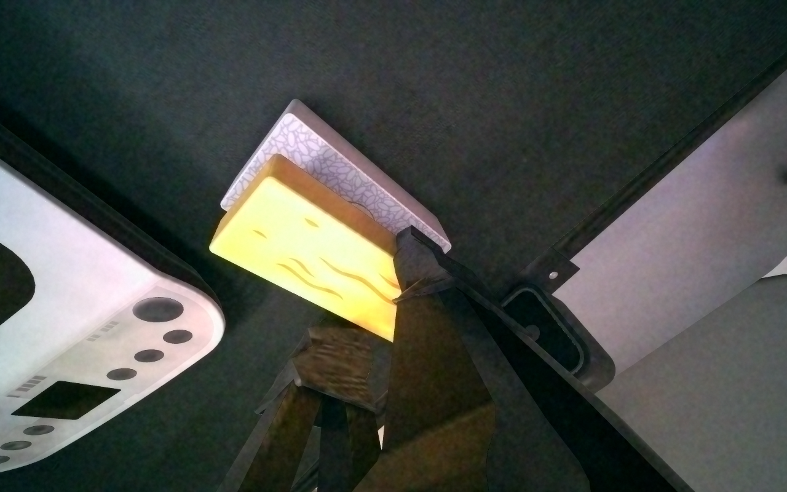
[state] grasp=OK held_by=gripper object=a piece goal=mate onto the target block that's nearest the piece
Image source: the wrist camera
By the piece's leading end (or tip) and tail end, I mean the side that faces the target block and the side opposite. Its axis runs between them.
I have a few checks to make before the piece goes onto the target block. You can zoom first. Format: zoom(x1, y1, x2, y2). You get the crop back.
zoom(200, 70, 570, 440)
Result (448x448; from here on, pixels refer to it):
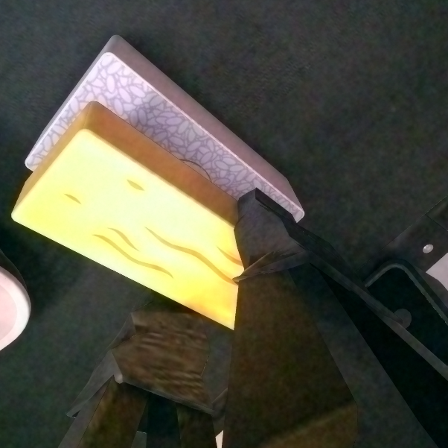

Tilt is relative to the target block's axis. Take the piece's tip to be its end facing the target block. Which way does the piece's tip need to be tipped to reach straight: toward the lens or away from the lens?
Away from the lens, by 8.4°.

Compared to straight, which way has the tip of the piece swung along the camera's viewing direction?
Toward the camera

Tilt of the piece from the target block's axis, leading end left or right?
right

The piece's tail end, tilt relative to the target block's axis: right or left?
left

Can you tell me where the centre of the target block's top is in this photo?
(178, 192)

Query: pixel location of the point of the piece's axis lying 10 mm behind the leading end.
(208, 269)

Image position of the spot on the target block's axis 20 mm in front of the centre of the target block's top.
(181, 235)

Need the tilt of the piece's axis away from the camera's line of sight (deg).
44.3 degrees

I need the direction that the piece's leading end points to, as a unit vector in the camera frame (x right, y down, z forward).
[-0.07, -0.66, 0.75]

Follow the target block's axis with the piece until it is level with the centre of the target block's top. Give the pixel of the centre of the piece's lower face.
(199, 190)

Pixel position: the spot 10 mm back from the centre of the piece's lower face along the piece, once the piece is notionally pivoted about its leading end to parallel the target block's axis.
(211, 263)
